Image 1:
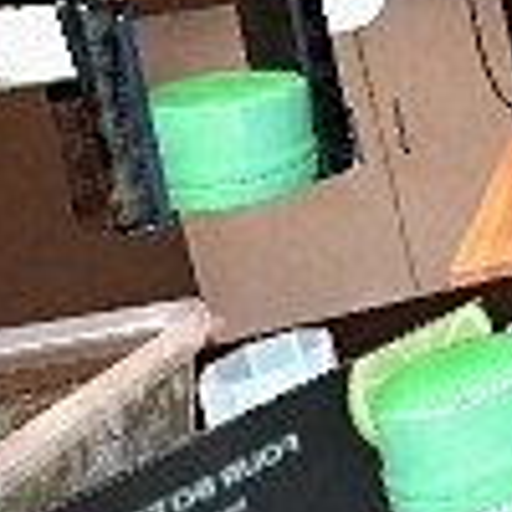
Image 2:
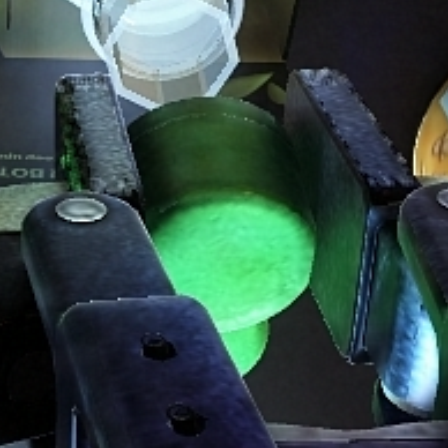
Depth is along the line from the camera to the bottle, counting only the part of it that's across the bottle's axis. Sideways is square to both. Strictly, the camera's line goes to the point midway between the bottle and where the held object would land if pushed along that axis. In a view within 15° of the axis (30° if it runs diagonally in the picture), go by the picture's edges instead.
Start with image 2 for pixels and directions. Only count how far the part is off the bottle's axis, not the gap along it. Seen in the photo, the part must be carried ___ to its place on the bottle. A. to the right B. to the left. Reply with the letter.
B
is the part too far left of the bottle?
no
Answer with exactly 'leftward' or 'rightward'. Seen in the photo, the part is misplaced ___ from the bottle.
rightward
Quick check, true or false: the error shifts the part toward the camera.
False
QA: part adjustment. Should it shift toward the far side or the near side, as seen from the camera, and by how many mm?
Near side, 2.1 mm
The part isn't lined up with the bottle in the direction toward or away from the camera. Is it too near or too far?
Too far
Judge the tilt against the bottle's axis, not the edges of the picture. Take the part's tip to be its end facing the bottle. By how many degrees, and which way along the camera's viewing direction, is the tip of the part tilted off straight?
10° toward the camera
